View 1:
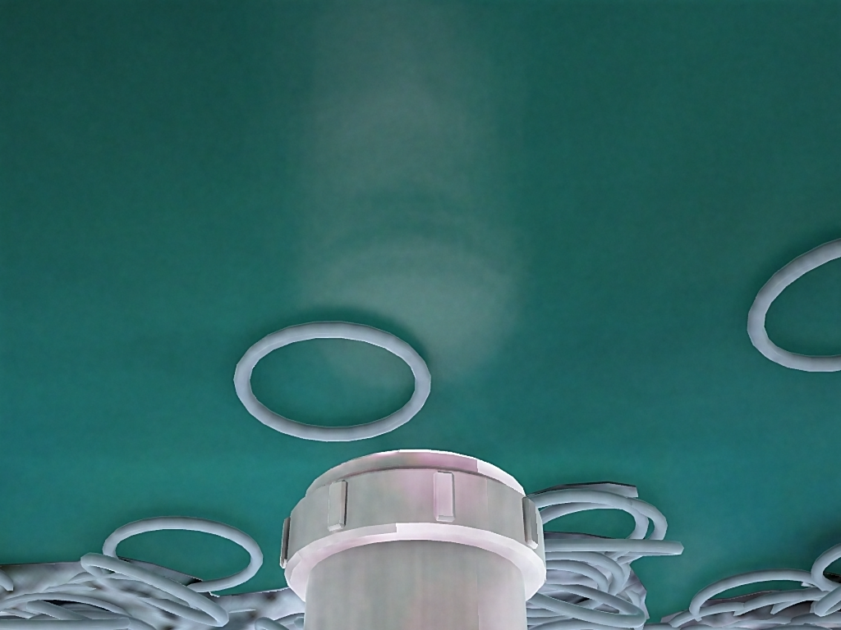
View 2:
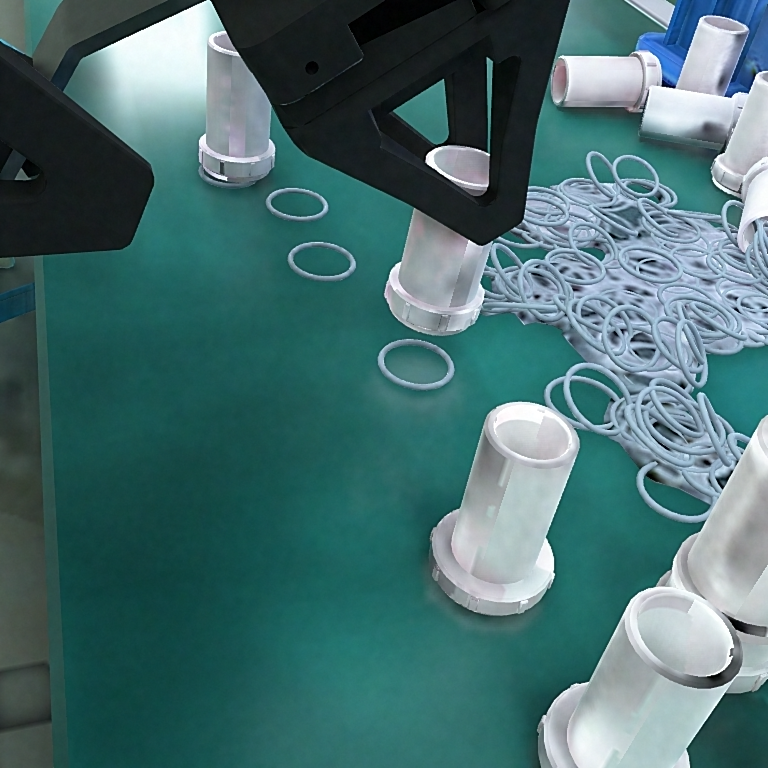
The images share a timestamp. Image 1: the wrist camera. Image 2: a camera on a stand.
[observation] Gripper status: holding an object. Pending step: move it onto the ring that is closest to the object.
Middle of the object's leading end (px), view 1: (415, 500)
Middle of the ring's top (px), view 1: (332, 391)
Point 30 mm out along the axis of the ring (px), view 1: (324, 628)
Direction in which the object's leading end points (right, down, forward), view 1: [0.00, -0.80, 0.60]
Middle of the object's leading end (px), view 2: (430, 310)
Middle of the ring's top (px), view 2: (416, 362)
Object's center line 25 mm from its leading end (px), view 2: (448, 243)
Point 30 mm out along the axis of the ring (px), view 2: (433, 281)
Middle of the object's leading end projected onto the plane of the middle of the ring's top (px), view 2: (423, 341)
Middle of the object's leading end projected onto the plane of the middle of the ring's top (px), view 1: (412, 416)

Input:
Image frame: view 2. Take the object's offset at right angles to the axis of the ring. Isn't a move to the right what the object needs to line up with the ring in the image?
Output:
No

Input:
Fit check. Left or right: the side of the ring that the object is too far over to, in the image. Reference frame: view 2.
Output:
Right

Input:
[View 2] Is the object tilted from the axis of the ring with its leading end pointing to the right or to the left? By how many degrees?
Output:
3.0 deg left

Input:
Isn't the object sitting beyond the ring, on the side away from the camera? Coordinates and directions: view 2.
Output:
Yes

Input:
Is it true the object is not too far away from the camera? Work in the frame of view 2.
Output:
No

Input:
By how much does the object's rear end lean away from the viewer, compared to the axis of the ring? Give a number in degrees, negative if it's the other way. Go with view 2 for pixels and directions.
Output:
-0.2

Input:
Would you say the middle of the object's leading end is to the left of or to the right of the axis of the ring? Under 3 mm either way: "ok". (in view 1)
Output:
Right

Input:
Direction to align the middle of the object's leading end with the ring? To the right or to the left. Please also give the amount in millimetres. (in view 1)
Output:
10.1 mm left
